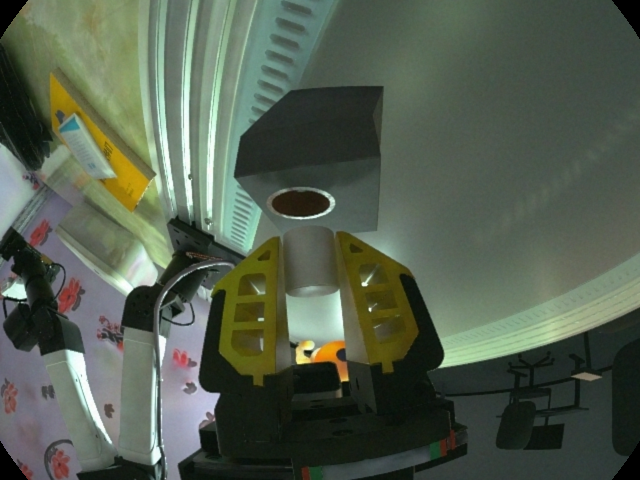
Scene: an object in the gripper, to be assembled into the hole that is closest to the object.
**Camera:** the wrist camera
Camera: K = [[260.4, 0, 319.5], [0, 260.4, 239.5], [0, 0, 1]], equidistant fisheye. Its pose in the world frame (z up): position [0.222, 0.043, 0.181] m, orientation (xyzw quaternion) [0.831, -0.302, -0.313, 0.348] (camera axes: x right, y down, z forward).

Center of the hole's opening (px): (300, 204)
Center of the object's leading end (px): (308, 237)
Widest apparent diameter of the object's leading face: 52 px
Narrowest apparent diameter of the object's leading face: 21 px
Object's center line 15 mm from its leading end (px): (310, 268)
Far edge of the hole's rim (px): (301, 217)
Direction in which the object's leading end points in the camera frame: [-0.09, -0.91, 0.40]
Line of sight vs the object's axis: 66°
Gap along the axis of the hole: 15 mm
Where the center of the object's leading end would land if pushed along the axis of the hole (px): (307, 207)

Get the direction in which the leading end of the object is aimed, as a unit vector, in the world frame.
[-0.09, 0.44, -0.90]

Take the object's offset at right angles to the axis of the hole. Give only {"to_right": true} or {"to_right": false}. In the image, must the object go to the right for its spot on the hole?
{"to_right": false}

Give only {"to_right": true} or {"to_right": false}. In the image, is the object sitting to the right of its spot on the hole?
{"to_right": true}

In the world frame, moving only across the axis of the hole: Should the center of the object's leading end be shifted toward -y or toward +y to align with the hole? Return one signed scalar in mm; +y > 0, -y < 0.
4

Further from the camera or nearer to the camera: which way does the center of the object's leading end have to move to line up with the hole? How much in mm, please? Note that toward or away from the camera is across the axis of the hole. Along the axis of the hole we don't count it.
3 mm nearer

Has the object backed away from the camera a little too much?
Yes

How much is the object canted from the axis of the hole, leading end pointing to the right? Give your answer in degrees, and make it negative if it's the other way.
-3

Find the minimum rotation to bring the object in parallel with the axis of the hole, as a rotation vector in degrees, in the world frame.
[0, -5, -2]
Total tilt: 5°
